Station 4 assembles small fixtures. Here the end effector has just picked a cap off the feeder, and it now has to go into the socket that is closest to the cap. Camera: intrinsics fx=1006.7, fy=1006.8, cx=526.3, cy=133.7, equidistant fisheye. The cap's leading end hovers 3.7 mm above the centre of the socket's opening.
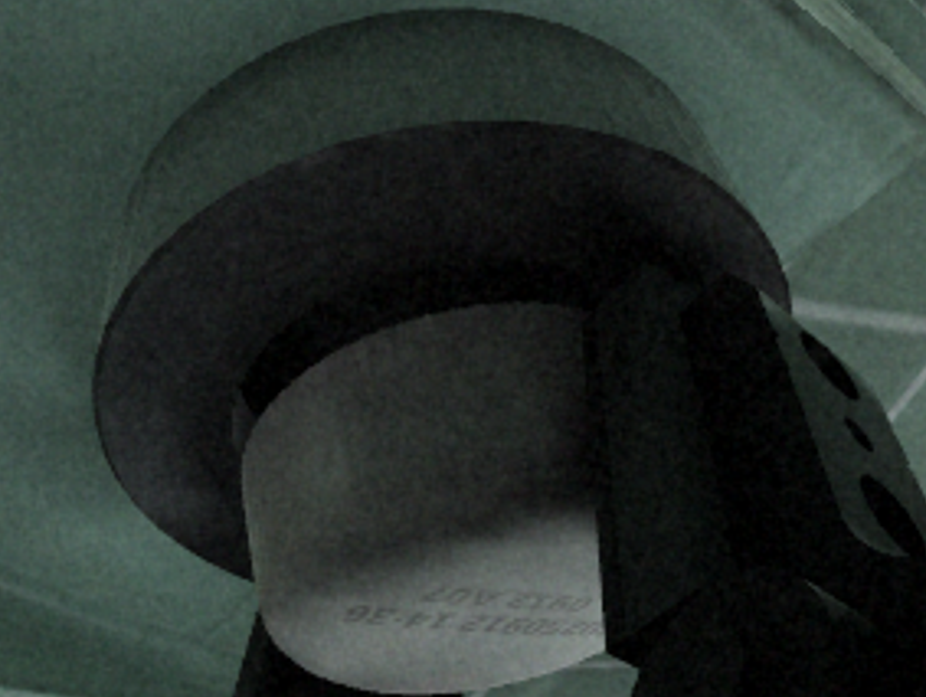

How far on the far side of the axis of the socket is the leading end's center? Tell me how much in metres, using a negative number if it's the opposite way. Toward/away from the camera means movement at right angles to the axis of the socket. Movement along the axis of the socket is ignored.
-0.0003
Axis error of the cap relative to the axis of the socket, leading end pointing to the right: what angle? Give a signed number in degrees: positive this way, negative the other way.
-3
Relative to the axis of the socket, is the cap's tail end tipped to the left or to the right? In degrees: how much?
3° right
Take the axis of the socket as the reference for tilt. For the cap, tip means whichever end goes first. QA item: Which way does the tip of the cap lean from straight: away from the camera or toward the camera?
The tip leans 4° toward the camera.
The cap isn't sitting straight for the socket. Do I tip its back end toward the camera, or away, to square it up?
Toward
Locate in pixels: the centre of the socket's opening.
x=456, y=428
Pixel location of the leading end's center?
x=464, y=455
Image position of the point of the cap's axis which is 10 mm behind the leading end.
x=490, y=544
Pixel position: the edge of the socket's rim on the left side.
x=240, y=465
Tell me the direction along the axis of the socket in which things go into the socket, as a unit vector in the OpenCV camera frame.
[-0.20, -0.55, 0.81]
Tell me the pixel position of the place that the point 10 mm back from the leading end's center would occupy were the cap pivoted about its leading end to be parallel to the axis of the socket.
x=483, y=542
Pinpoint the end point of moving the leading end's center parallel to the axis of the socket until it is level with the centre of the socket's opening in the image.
x=458, y=425
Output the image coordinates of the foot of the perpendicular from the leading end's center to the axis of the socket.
x=463, y=457
